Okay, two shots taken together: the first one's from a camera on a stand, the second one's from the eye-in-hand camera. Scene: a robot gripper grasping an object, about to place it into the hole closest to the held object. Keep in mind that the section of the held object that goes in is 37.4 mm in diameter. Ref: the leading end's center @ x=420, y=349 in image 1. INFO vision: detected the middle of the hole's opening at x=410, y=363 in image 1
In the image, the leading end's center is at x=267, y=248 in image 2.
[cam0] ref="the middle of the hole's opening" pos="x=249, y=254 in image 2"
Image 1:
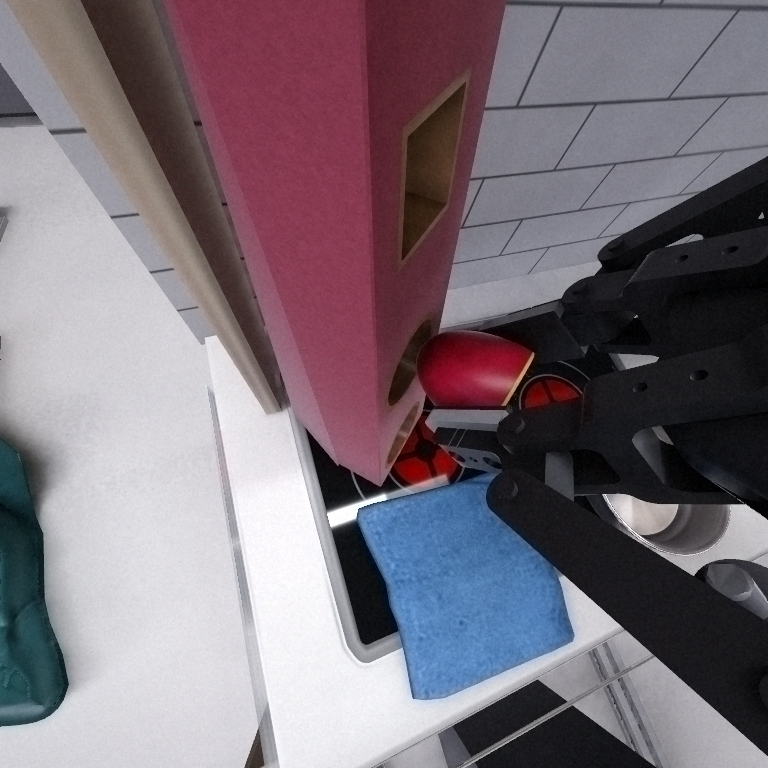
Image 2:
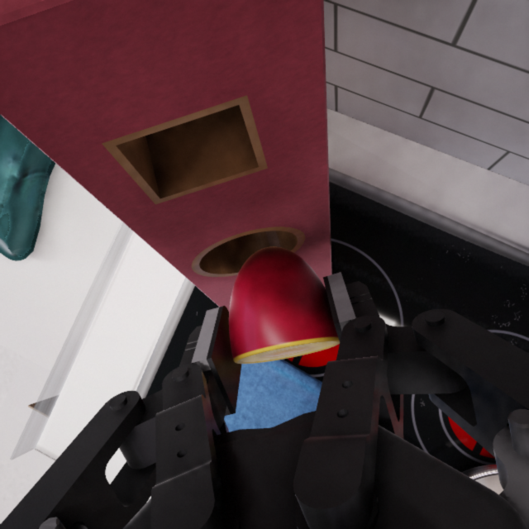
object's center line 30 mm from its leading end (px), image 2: x=282, y=326
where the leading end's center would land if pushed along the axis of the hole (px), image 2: x=267, y=247
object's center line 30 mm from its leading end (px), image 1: x=485, y=385
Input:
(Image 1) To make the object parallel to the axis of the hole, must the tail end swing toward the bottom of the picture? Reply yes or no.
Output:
no
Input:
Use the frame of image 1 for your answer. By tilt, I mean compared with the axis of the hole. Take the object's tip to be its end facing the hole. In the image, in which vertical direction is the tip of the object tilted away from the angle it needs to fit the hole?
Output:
Up
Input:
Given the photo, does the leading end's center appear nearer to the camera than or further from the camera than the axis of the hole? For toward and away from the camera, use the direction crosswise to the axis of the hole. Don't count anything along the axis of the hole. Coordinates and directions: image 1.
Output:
further
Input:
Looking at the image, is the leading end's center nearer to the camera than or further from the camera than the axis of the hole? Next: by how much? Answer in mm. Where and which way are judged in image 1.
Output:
further, 3.2 mm
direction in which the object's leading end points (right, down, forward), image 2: [-0.18, -0.94, 0.29]
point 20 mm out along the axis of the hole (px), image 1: x=455, y=383
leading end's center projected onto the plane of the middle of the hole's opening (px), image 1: x=419, y=349
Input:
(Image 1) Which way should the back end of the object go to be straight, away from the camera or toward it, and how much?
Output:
Away from the camera, 2 degrees.
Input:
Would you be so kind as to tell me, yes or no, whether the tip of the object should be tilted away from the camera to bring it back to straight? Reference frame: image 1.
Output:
No
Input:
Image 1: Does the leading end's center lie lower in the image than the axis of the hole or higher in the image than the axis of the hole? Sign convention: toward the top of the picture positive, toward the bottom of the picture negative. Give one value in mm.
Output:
6.8
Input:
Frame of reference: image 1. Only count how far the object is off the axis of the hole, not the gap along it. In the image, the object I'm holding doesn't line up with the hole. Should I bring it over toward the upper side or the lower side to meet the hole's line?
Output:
lower
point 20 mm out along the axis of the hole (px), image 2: x=263, y=303
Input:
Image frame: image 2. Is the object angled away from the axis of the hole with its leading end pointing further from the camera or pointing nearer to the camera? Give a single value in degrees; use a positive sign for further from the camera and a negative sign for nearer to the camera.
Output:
-1
